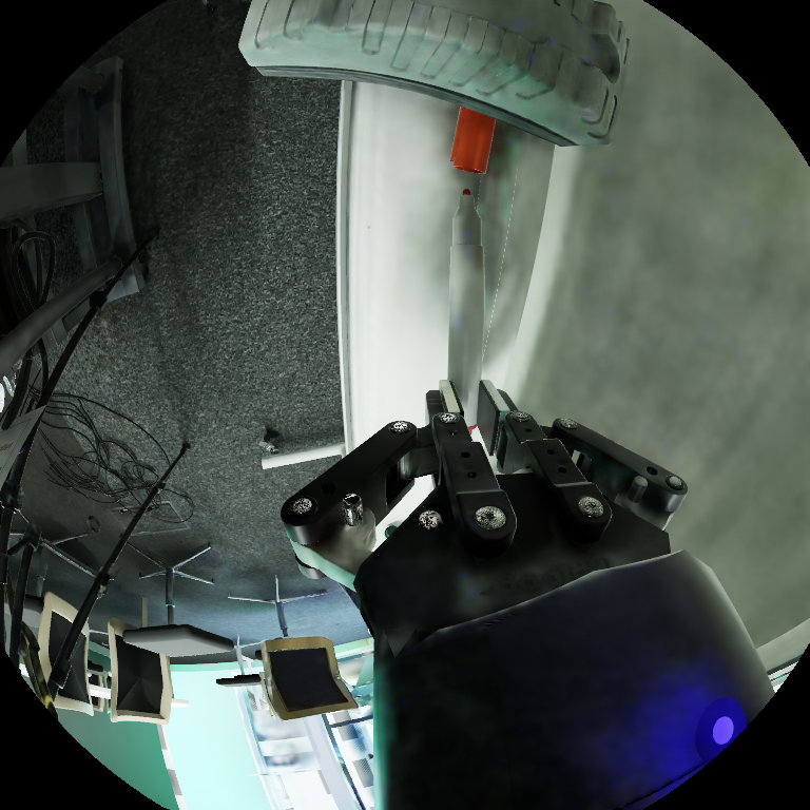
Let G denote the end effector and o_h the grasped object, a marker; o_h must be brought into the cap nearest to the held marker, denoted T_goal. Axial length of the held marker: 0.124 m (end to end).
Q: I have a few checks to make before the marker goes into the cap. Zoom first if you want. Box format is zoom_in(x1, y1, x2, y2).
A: zoom_in(420, 130, 530, 240)
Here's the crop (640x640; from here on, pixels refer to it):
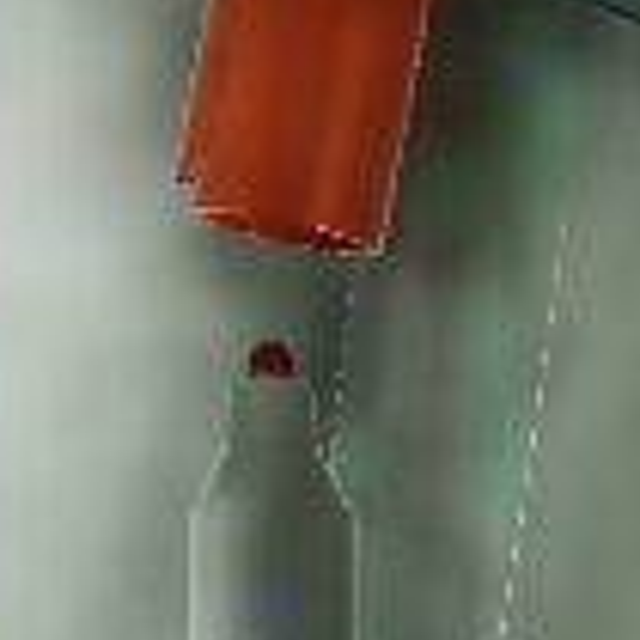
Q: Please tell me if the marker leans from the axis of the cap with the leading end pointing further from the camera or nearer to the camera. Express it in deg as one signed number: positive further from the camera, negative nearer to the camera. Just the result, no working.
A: 17
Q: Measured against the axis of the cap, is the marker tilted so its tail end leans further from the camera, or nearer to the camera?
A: nearer
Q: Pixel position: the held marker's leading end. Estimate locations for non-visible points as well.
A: [270, 344]
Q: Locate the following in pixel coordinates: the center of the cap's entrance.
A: [286, 232]
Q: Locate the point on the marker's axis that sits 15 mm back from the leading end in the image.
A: [273, 506]
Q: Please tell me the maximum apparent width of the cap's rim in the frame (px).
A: 169
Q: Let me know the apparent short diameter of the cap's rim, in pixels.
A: 21
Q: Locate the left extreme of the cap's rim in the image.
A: [202, 214]
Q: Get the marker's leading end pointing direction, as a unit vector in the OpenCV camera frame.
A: [0.00, -0.95, -0.31]
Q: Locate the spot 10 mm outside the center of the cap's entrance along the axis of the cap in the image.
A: [263, 340]
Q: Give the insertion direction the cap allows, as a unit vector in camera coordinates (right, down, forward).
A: [0.16, -0.80, -0.58]
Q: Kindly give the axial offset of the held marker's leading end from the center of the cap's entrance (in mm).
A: 10.3
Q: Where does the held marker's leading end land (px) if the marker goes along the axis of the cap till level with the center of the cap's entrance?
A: [293, 233]
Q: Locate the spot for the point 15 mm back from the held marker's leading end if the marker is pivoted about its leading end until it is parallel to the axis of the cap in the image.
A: [235, 508]
